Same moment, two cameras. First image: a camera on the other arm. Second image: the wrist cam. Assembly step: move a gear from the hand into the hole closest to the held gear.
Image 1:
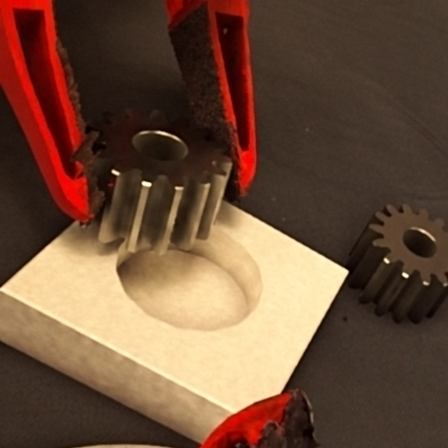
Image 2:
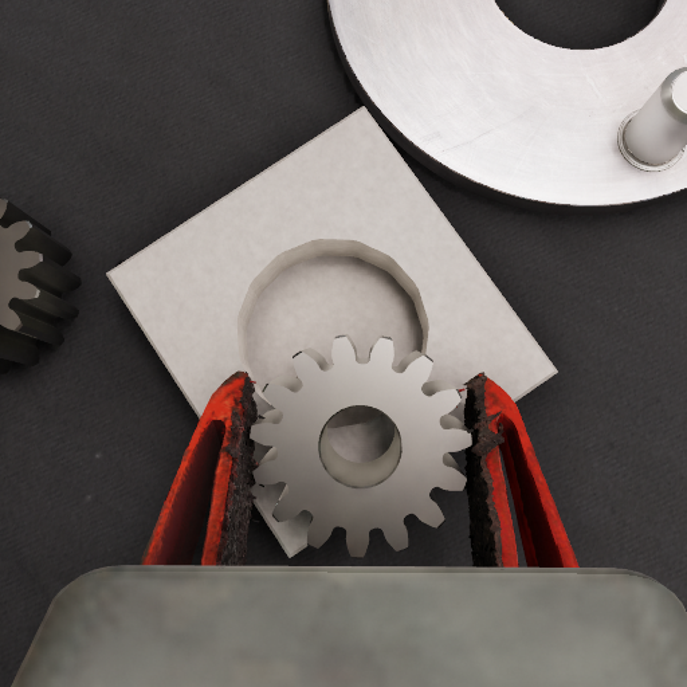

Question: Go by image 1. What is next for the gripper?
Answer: Tilt the gear's top 6 degrees right and 7 degrees towards the camera, pivoting on its lower end. Move the gear 20.2 mm right and 12.6 mm towards the camera. Then slide it straight in.
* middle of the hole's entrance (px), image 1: (192, 273)
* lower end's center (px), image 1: (144, 211)
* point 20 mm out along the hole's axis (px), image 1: (211, 231)
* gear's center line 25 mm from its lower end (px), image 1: (160, 146)
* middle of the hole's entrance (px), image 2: (332, 331)
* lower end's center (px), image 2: (360, 428)
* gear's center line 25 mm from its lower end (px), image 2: (360, 446)
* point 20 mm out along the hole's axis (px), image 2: (329, 315)
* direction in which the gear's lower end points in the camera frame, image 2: [0.03, -0.02, 1.00]
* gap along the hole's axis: 5.7 mm
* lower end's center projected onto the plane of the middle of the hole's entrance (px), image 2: (360, 429)
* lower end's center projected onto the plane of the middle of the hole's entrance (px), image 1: (140, 224)
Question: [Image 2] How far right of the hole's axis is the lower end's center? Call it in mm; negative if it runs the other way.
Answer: 6.6
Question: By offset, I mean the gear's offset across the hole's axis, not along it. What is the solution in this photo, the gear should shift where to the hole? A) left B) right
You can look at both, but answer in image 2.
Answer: A
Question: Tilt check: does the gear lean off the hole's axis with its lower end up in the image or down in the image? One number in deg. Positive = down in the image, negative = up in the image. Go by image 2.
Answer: -10
